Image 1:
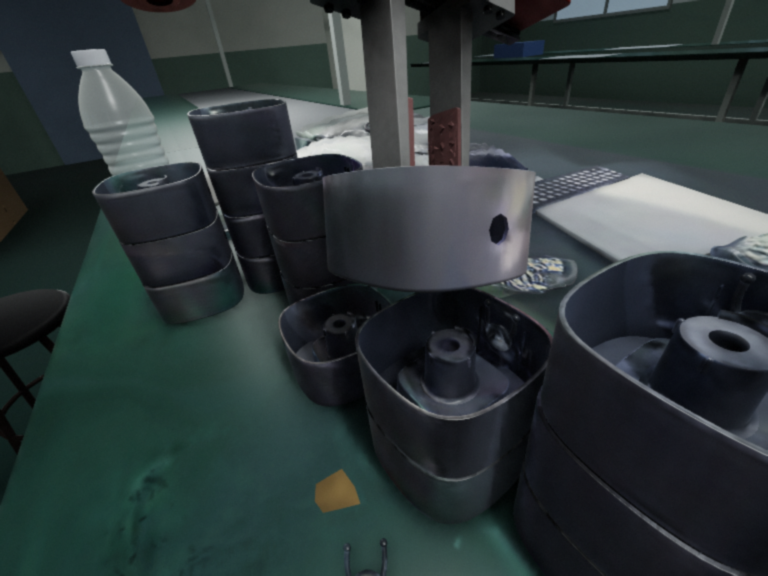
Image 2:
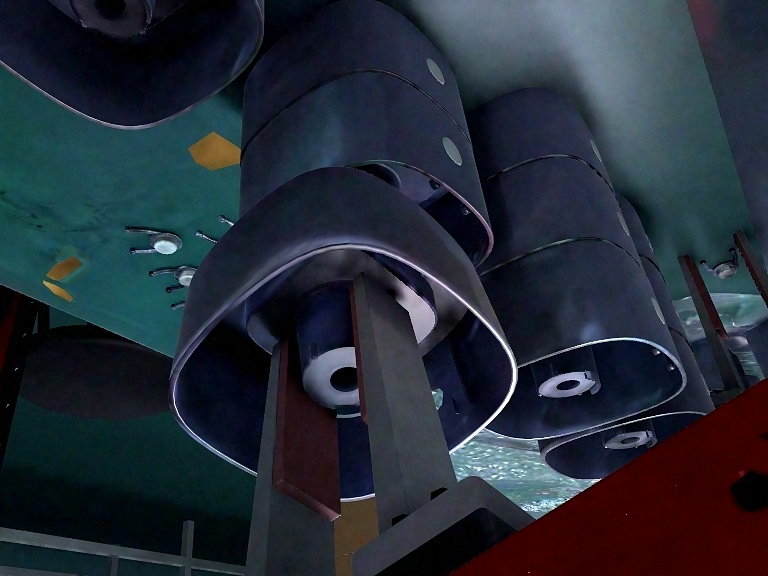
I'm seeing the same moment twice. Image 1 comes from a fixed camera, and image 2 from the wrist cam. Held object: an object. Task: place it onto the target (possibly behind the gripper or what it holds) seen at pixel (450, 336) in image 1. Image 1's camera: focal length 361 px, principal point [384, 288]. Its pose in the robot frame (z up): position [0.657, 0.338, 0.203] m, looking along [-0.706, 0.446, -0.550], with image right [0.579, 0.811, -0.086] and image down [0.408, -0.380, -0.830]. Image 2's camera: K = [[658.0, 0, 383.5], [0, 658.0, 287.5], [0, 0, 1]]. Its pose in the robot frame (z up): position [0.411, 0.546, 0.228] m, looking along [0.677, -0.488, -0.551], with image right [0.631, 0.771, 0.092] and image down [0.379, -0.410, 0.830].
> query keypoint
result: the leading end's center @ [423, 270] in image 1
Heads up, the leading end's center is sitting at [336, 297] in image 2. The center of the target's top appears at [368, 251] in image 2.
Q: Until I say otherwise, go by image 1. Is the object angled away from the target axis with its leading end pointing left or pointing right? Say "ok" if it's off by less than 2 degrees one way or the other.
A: ok

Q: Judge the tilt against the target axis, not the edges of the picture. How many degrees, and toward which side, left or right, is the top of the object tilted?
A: 1.5 degrees, right

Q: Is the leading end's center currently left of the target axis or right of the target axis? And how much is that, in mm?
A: Left, 13 mm

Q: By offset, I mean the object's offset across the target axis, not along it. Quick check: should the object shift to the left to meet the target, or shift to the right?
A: It should shift to the right.

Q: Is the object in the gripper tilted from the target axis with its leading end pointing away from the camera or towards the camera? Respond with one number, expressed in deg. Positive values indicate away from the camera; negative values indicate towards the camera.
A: -20.8

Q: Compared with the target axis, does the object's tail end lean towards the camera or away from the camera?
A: Away

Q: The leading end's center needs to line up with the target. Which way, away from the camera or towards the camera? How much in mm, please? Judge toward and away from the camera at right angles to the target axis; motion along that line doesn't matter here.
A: Towards, 15 mm
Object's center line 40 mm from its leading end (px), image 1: [424, 182]
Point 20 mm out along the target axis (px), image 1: [451, 302]
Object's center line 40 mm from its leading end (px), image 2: [347, 385]
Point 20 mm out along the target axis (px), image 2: [372, 298]
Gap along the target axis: 28 mm
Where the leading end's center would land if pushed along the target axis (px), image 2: [332, 227]
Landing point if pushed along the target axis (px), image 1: [424, 317]
